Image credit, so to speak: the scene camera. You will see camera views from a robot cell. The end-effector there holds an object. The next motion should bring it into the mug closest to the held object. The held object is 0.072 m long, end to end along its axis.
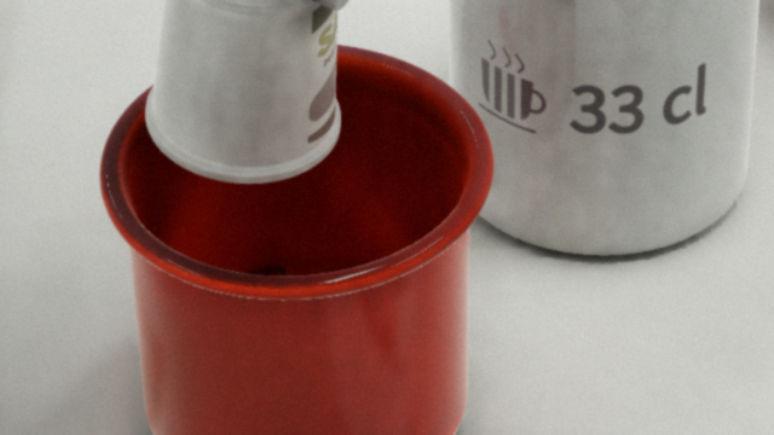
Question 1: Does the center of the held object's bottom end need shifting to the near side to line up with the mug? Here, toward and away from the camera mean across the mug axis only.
yes
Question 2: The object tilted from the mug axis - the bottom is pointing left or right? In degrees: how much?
left, 6 deg
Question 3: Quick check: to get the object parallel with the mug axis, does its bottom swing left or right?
right
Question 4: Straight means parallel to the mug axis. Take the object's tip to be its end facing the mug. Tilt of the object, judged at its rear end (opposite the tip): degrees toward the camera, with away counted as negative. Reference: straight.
3°
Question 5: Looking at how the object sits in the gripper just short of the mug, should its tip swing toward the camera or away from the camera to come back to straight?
Its tip should swing 3° toward the camera.
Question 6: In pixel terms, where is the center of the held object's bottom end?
(243, 120)
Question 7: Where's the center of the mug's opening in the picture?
(297, 159)
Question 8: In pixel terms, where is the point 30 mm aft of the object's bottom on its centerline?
(250, 19)
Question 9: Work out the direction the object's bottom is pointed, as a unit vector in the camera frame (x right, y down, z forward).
[-0.09, 0.74, 0.67]
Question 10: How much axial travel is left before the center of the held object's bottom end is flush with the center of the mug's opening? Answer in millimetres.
7.1 mm
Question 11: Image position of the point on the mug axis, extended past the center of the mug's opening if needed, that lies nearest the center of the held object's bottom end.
(296, 135)
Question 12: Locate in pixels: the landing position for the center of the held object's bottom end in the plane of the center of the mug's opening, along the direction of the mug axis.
(244, 143)
